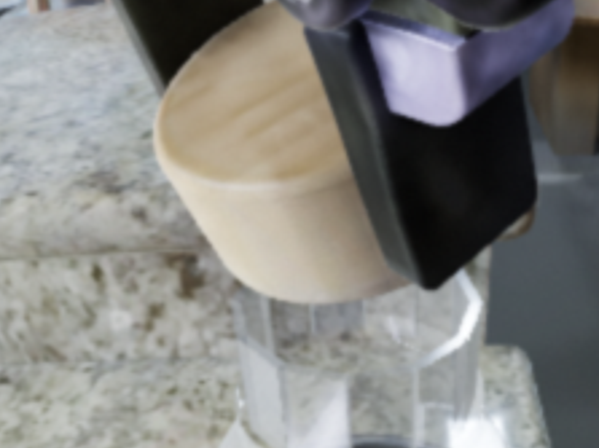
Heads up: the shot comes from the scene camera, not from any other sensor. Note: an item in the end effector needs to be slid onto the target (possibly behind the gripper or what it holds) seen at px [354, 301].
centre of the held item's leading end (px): (362, 180)
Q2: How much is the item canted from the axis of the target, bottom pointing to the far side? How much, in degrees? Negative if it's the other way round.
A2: 15
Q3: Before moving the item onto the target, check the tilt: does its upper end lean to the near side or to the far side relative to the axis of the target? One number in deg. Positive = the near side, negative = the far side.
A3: 15
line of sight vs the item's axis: 51°
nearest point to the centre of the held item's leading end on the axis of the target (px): (348, 175)
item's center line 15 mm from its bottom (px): (329, 106)
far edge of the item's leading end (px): (347, 92)
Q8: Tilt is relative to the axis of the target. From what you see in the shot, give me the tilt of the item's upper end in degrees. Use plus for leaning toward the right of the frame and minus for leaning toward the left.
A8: -17°
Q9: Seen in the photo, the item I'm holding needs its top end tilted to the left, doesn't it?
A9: No
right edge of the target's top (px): (479, 296)
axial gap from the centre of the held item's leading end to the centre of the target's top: 24 mm
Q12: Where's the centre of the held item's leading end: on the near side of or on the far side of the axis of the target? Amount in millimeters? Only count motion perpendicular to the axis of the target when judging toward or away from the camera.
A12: 2 mm to the near side
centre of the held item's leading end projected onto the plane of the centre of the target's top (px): (367, 306)
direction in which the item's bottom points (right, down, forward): [0.33, 0.55, 0.76]
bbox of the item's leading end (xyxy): [217, 81, 520, 307]
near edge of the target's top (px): (356, 381)
